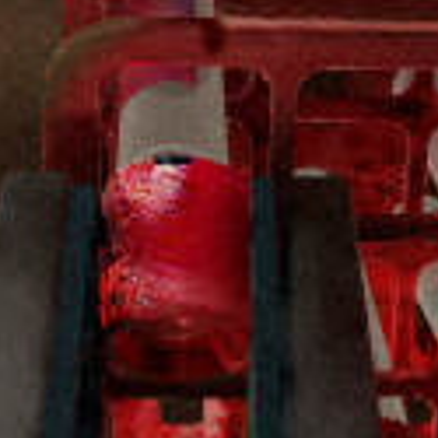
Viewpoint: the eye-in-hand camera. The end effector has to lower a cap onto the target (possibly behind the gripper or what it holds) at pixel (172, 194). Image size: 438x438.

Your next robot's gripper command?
Swing the cap's rear end 28 degrees closer to the camera, pivoting on its leading end. Shift the cap 0.7 mm left and 2.2 mm farther from the camera. Then guide it straight on.
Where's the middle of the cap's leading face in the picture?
[179, 198]
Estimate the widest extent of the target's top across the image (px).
117 px
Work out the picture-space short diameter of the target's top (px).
102 px
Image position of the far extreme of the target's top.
[172, 245]
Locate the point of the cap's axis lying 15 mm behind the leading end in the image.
[176, 335]
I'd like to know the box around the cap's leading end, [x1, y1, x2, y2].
[103, 153, 255, 238]
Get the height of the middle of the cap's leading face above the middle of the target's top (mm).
4.9 mm
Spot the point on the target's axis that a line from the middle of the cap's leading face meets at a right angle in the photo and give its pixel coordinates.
[172, 218]
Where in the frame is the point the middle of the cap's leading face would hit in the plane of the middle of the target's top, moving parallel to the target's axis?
[179, 174]
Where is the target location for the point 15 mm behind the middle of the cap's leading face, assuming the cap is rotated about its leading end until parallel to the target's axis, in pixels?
[179, 277]
